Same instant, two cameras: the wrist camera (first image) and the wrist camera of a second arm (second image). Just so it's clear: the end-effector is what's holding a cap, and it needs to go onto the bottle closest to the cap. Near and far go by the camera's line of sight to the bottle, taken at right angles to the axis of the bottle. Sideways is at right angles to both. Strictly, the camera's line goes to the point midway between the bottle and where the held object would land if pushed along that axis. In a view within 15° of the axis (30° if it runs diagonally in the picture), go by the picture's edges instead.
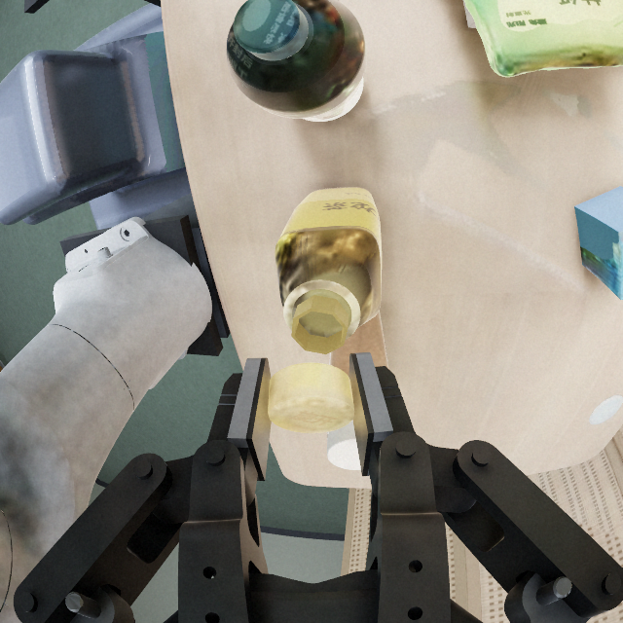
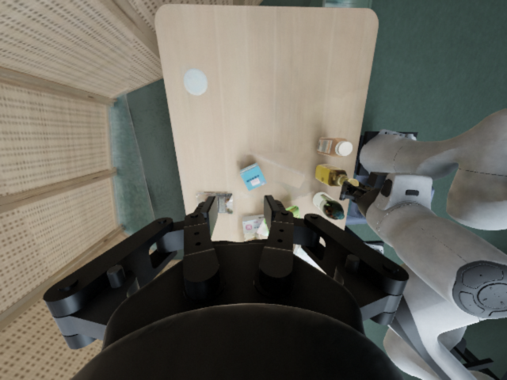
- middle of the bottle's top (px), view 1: (318,332)
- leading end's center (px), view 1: (309,384)
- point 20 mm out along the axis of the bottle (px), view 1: (312,364)
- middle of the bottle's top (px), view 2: (345,182)
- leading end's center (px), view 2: (351,183)
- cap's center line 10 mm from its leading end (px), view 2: (353,183)
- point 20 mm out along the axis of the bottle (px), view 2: (349,183)
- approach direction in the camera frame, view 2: [-0.07, -0.31, 0.95]
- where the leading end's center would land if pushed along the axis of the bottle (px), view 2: (346,181)
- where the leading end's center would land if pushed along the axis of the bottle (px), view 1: (318,338)
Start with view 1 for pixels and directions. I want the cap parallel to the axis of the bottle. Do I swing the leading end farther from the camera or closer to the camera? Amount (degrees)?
farther, 10 deg
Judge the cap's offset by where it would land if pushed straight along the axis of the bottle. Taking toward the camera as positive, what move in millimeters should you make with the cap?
3.2 mm
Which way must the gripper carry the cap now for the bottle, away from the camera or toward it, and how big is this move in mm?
Toward the camera, 3.2 mm.
